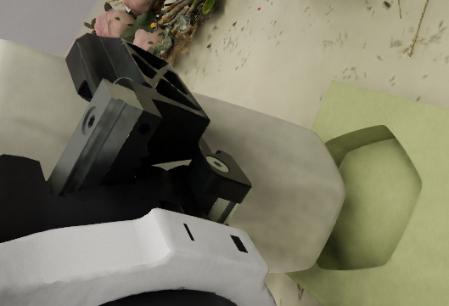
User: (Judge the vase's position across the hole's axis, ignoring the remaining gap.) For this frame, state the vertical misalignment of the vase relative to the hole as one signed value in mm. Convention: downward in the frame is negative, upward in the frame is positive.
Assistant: -13 mm

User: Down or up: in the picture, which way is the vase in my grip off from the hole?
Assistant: down

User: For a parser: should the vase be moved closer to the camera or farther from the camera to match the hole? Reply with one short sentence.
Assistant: It should be moved closer to the camera.

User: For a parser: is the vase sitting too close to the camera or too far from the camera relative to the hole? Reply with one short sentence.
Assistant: It is too far from the camera.

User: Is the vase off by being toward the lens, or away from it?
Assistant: Away from the lens, 22 mm.

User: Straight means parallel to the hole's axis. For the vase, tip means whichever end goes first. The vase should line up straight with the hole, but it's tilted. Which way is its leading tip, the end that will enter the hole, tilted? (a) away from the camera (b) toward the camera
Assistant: a

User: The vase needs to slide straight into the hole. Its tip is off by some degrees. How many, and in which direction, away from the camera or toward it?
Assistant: 4 degrees, away from the camera.

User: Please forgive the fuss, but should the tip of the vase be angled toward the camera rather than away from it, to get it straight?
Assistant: Yes
